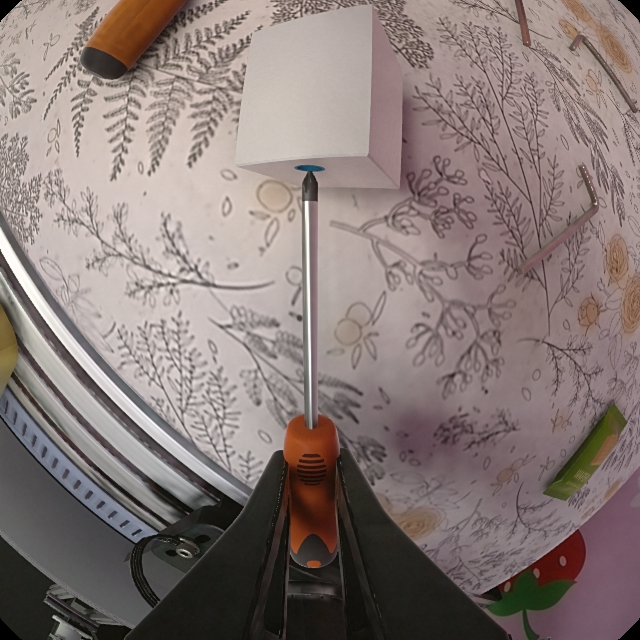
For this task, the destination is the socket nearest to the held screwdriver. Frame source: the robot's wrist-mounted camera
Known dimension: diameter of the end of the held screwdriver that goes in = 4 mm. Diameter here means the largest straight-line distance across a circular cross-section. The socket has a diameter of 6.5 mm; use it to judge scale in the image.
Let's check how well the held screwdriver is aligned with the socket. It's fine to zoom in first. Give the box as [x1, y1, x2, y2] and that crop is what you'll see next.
[240, 140, 380, 280]
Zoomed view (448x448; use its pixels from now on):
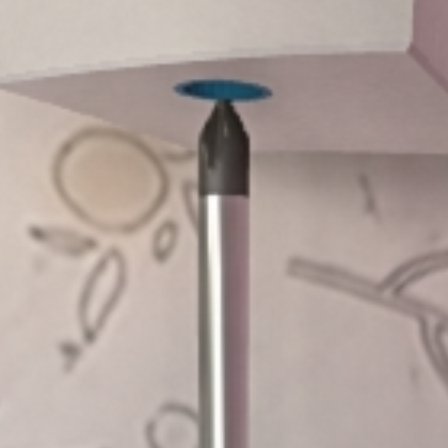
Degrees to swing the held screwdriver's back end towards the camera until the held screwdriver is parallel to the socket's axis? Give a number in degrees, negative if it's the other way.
2.0
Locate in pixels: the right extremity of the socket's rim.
[264, 93]
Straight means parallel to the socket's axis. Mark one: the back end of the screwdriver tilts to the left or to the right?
right
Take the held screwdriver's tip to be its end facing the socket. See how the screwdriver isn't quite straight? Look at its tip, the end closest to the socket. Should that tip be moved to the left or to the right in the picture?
Right
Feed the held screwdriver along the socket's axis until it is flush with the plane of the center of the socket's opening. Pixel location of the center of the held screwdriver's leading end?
[225, 81]
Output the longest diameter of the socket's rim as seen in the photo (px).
82 px
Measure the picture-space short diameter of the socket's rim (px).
18 px
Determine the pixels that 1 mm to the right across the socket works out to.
12.6
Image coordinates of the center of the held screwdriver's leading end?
[224, 99]
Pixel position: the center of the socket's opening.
[223, 91]
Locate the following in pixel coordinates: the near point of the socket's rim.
[223, 81]
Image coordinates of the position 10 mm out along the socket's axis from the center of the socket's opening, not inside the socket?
[215, 211]
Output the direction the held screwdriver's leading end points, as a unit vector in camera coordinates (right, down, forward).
[0.01, -0.95, -0.30]
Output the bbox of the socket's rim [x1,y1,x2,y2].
[182, 81, 263, 100]
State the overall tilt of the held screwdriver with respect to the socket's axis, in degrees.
3.8 deg
